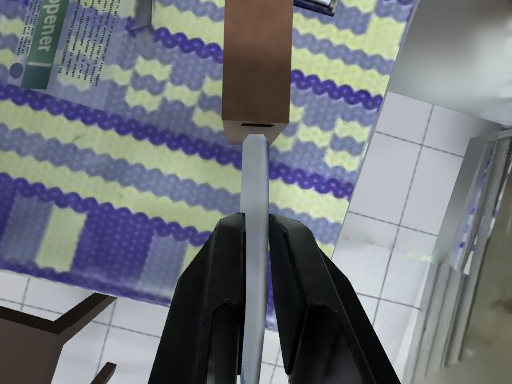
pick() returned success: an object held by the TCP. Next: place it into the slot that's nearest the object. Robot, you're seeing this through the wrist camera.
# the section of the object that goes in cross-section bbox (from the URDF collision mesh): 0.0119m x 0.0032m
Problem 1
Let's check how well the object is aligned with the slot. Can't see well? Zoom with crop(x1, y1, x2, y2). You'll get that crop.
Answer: crop(190, 90, 320, 220)
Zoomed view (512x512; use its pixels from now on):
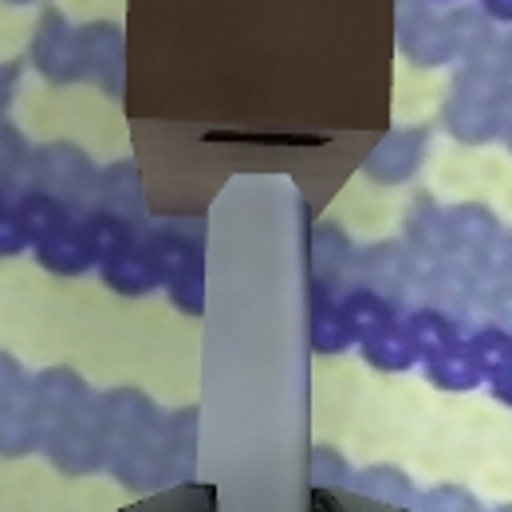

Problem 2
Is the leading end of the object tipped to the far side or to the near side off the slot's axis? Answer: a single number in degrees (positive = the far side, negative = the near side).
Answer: 7

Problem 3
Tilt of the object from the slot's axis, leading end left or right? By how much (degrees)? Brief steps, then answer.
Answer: Leading end at [260, 176]
30 mm back along its center line: [252, 464]
If it were straight, that would be at [251, 463]
The difference has a component of 1.2 px right
At about 9.69 px/mm, that's 1.2 / 9.69 = 0.1 mm
Its rear end leans asin(0.1 / 30) = 0° that way
=> 0°

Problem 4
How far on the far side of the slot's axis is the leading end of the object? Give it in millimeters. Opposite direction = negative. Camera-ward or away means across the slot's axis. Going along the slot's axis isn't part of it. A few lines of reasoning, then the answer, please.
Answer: Leading end at [260, 176], slot at [266, 138]
Gap along the axis ≈ 3.1 mm
Pushed straight in, it lands at [261, 146]
Its miss has a component of 7.8 px to the far side
Scale that way ≈ 2.29 px/mm
Offset = 7.8 / 2.29 = 3.4 mm
=> 3.4
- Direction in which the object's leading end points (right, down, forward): [0.03, -1.00, 0.09]
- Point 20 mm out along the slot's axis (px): [259, 337]
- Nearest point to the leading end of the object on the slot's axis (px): [265, 170]
